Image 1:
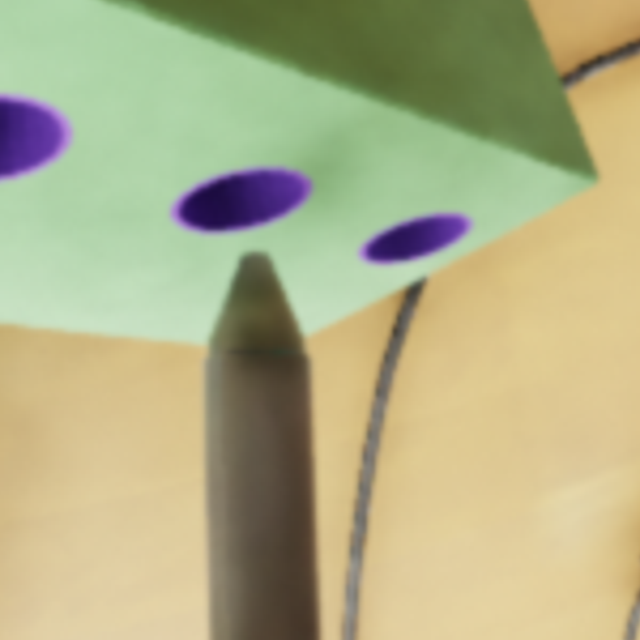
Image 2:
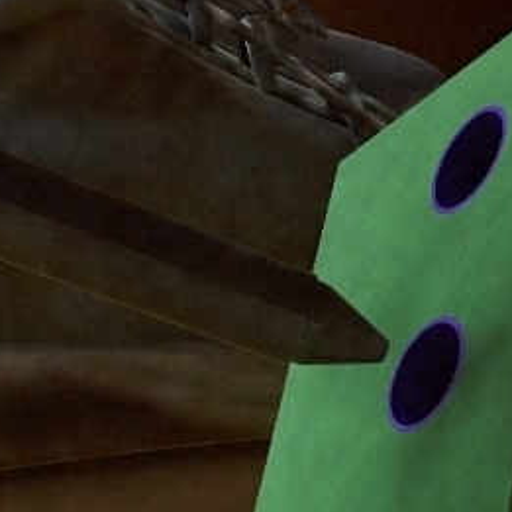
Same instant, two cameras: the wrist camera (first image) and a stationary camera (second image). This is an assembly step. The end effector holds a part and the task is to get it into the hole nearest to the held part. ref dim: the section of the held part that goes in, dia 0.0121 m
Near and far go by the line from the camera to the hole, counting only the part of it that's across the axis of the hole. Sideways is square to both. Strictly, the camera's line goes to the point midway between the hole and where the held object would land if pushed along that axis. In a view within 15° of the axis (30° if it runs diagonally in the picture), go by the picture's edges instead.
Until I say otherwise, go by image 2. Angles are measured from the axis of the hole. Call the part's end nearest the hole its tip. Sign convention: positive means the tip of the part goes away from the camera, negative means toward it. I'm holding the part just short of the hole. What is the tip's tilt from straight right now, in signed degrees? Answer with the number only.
-13

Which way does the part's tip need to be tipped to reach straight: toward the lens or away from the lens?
Away from the lens, by 13°.

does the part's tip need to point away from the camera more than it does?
yes

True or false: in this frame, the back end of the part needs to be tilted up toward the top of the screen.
True

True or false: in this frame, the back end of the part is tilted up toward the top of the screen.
False
